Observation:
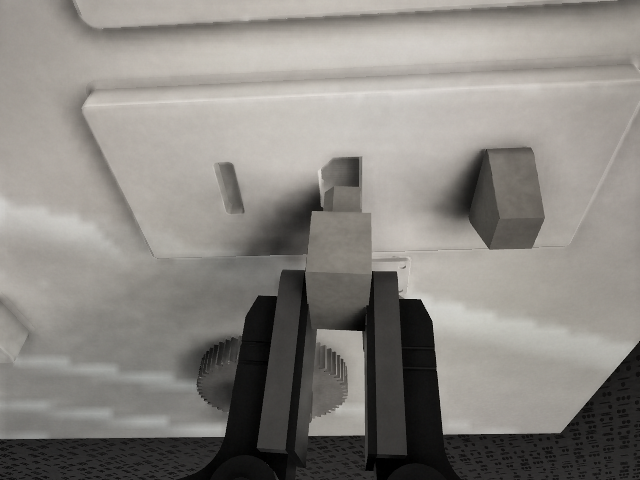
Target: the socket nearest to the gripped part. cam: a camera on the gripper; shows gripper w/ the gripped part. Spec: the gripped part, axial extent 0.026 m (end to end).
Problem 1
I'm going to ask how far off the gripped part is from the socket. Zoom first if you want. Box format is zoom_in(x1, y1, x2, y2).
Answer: zoom_in(220, 70, 470, 320)
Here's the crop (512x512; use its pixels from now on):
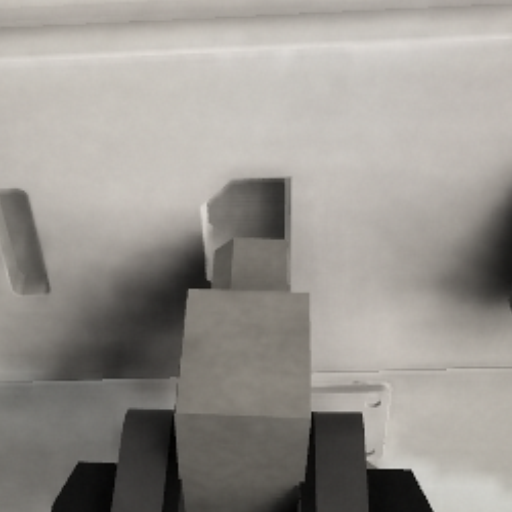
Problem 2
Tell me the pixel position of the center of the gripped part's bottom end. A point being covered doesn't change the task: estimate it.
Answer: x=250, y=290
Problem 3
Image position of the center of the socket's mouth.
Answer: x=247, y=243
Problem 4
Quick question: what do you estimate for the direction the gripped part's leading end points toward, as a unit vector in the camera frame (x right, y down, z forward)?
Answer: [0.06, -0.76, 0.65]
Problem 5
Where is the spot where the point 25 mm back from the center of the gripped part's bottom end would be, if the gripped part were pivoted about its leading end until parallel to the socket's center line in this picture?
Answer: x=255, y=467
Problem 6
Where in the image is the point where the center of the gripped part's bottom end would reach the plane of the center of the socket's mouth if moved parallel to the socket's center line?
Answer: x=249, y=257
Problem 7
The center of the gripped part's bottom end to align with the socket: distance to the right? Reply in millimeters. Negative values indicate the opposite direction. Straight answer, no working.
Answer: 0
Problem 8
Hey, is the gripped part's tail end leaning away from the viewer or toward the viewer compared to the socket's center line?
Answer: away
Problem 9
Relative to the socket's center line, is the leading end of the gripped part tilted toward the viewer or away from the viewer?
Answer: toward
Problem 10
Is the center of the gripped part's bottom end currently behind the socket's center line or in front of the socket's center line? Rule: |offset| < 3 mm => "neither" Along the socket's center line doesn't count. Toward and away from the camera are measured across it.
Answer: neither
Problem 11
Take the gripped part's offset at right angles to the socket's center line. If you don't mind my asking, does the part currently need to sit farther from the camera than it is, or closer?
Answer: closer
